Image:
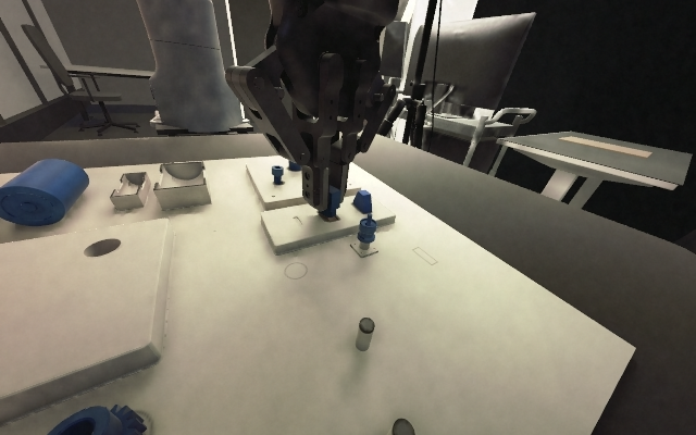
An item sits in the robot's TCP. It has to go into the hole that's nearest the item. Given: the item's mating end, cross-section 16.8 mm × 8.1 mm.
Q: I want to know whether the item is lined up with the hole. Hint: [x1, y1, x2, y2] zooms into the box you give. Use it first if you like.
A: [260, 150, 370, 260]
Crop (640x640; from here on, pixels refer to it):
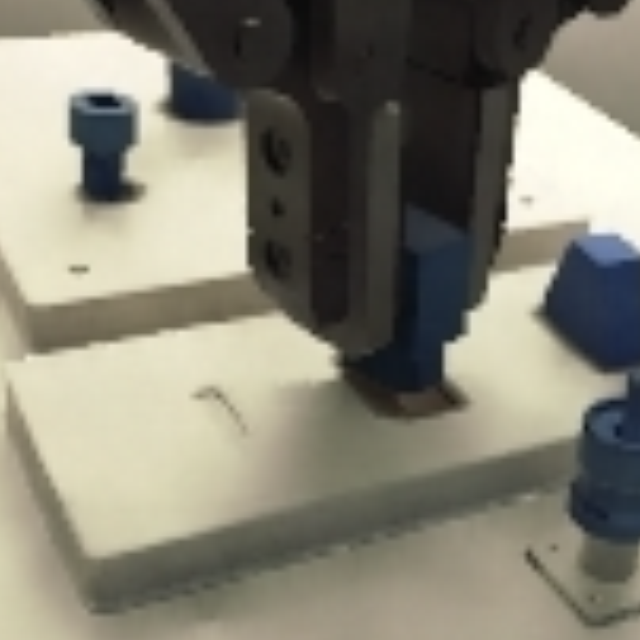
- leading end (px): [387, 370]
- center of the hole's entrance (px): [395, 378]
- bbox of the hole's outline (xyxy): [343, 342, 455, 413]
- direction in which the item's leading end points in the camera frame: [-0.09, 0.85, 0.53]
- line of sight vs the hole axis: 58 degrees
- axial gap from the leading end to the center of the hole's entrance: 0.0007 m
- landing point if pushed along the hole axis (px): [386, 373]

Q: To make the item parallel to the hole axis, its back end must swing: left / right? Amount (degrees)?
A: right, 1 degree

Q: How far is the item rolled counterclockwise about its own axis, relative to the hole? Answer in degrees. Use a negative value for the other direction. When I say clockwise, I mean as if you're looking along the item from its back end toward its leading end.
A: 22

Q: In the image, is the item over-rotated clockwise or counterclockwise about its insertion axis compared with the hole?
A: counterclockwise

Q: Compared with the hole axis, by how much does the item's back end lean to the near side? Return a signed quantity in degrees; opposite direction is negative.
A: -1
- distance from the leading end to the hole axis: 0.0018 m
